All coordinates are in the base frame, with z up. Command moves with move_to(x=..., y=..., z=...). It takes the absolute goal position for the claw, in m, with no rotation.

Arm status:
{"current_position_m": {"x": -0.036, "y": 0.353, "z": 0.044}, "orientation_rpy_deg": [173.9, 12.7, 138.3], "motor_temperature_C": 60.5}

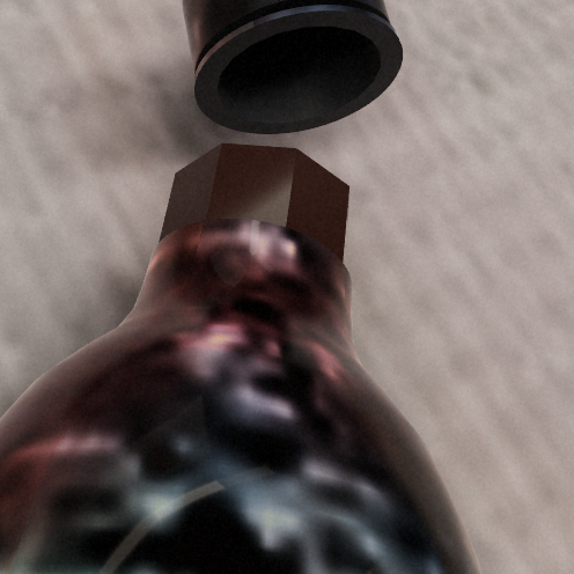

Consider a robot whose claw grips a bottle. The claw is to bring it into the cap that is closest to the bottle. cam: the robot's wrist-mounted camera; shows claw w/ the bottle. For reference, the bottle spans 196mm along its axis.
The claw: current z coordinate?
0.044 m

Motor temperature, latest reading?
60.5 C
